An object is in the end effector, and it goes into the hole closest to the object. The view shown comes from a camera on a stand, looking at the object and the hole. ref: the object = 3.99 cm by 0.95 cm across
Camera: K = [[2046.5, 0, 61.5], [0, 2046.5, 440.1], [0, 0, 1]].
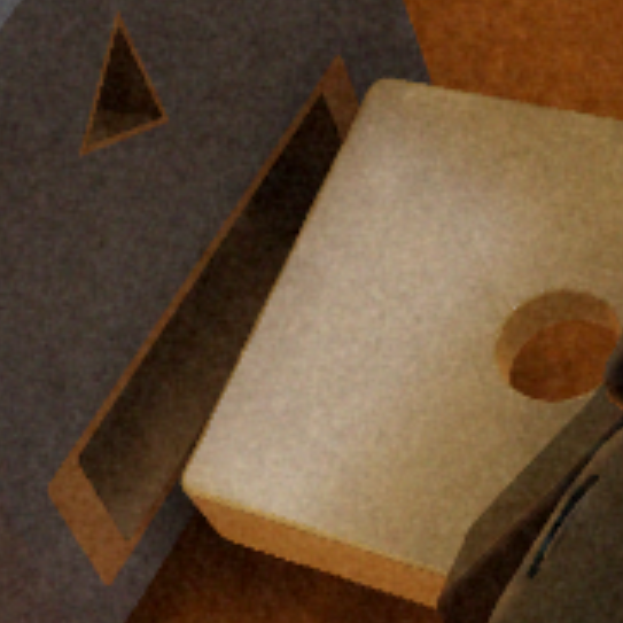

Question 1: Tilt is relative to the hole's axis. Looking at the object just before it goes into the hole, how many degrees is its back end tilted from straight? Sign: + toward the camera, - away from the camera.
-5.0°
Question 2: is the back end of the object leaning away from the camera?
yes
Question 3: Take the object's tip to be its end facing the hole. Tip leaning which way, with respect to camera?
Toward the camera.
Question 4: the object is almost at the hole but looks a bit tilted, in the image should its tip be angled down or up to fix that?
its tip should be angled down.
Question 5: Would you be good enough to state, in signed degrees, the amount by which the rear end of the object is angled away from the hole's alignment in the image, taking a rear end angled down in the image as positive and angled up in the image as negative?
+3.8°
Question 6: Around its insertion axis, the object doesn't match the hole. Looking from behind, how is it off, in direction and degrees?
Counter-clockwise by 12.3°
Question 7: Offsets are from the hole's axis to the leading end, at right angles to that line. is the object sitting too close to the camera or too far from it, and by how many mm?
too far from the camera, 4.2 mm
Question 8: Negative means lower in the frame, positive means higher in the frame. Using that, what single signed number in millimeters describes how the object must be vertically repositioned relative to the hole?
-1.6 mm
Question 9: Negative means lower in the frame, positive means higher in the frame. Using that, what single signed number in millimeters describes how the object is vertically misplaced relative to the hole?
+1.6 mm
